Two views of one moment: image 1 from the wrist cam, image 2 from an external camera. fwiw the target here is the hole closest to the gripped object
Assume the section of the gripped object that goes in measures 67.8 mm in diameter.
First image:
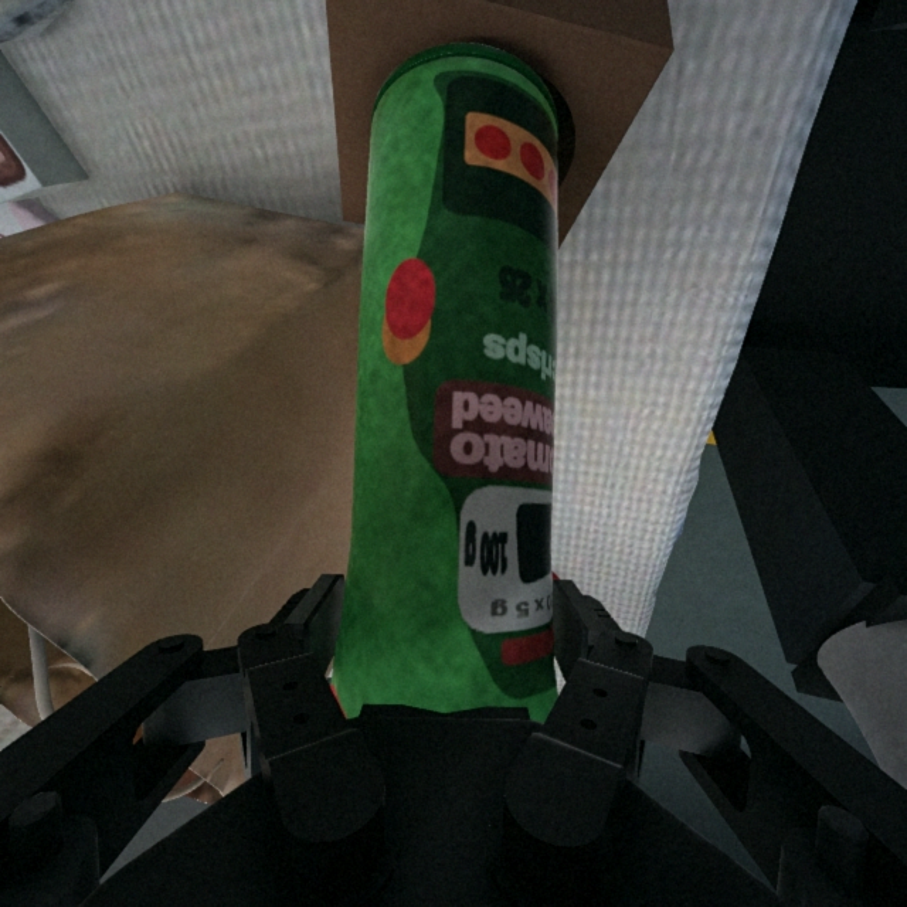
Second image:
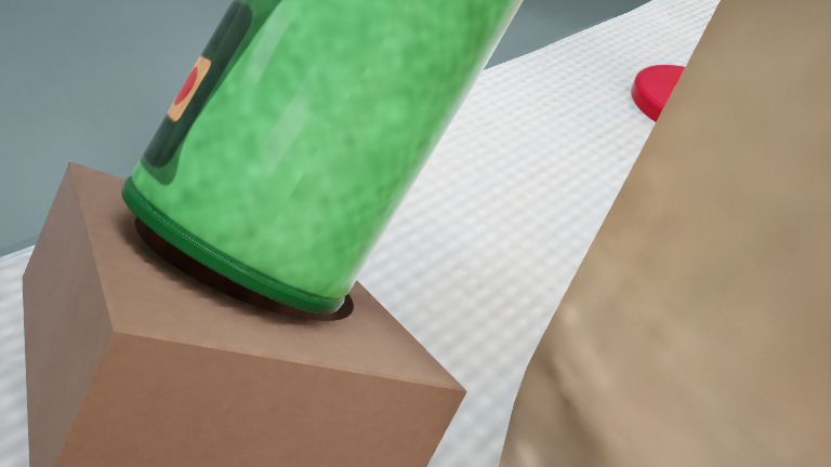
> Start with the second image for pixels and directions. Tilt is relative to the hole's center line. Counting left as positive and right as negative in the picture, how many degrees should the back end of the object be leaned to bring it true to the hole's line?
6°
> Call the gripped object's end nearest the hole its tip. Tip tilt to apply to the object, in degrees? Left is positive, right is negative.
-6°
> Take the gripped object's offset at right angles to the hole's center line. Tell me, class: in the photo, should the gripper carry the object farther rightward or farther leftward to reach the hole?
It should carry it farther rightward.
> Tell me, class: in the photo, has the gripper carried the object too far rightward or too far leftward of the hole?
It has carried it too far leftward.
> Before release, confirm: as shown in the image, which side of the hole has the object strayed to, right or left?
Left
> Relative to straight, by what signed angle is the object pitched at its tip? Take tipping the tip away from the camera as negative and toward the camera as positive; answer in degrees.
+5°
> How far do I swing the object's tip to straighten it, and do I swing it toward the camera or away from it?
5°, away from the camera
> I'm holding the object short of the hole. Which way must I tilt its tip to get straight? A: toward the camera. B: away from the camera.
B
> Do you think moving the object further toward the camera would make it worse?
Yes
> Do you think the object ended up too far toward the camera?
Yes
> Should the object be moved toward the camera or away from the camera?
away from the camera
